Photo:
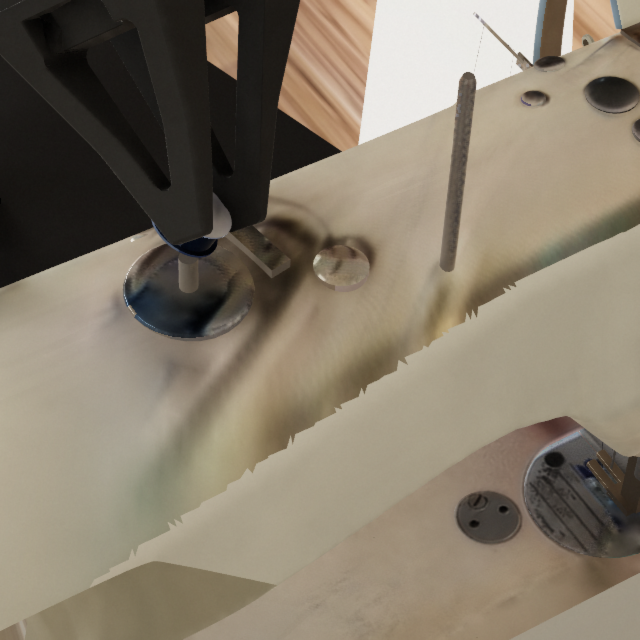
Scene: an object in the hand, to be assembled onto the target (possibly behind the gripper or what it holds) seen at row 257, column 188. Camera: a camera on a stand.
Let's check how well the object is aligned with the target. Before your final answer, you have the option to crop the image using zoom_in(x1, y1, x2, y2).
zoom_in(100, 180, 220, 300)
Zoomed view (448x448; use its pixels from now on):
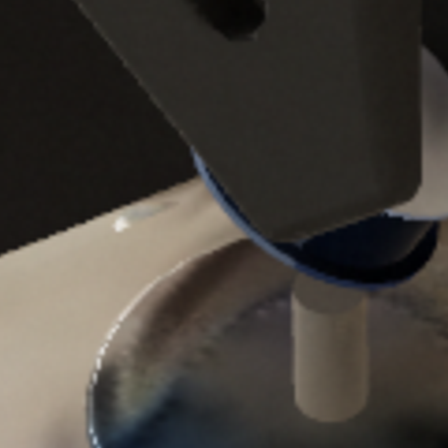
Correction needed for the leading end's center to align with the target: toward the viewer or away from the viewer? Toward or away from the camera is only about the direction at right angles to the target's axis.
toward
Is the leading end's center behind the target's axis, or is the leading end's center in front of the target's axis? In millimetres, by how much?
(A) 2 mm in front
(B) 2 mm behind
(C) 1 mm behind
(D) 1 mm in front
B
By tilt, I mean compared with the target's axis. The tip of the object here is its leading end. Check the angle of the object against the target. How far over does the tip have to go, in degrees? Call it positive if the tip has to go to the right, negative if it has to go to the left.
+30°
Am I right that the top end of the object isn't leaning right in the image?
No
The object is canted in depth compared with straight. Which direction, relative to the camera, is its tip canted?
Toward the camera
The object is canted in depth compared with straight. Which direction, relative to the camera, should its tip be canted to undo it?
Away from the camera
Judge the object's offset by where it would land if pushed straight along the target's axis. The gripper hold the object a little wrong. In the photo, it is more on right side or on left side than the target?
Left side
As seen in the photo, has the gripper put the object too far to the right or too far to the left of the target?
It has put it too far to the left.
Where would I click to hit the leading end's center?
(313,181)
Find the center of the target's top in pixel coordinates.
(329,287)
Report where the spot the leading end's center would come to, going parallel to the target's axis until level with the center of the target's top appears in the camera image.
(314,266)
